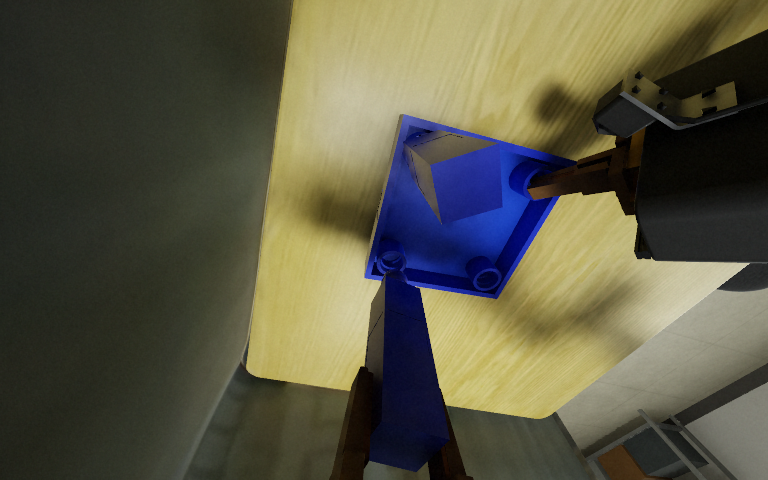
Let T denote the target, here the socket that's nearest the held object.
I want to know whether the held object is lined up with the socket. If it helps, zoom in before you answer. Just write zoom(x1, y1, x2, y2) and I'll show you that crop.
zoom(290, 210, 470, 390)
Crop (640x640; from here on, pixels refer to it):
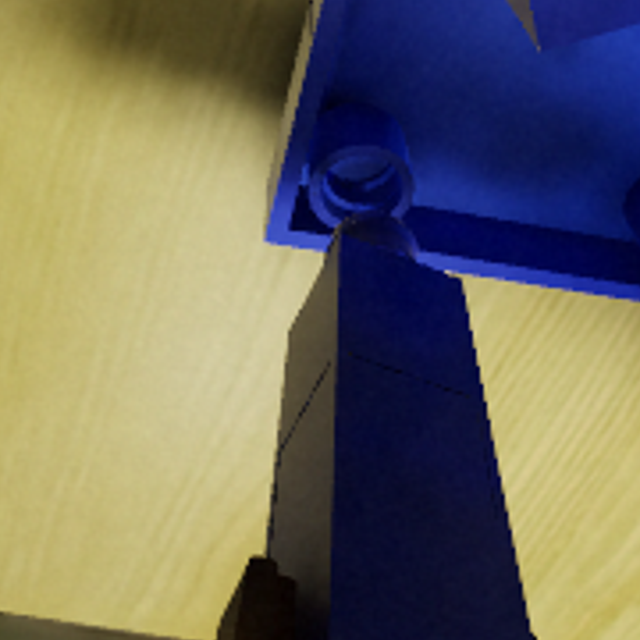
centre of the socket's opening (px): (361, 190)
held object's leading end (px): (371, 242)
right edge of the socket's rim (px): (403, 185)
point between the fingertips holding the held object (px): (379, 629)
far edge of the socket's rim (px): (366, 224)
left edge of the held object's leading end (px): (331, 246)
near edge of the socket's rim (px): (356, 155)
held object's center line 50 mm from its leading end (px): (376, 387)
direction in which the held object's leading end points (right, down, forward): [0.02, -0.42, 0.91]
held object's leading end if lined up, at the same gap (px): (371, 267)
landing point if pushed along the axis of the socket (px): (361, 167)
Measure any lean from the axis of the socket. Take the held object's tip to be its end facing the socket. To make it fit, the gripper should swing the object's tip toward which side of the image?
Left
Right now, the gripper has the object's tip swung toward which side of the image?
Right
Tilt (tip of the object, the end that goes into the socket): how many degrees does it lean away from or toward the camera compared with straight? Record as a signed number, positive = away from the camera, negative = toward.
4°
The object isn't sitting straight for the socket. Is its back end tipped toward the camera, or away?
Toward
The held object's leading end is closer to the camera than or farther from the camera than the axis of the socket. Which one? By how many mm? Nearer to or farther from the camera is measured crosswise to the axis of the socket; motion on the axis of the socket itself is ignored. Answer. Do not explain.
closer, 8.0 mm
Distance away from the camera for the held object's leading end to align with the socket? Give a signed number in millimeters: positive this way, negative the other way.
8.0
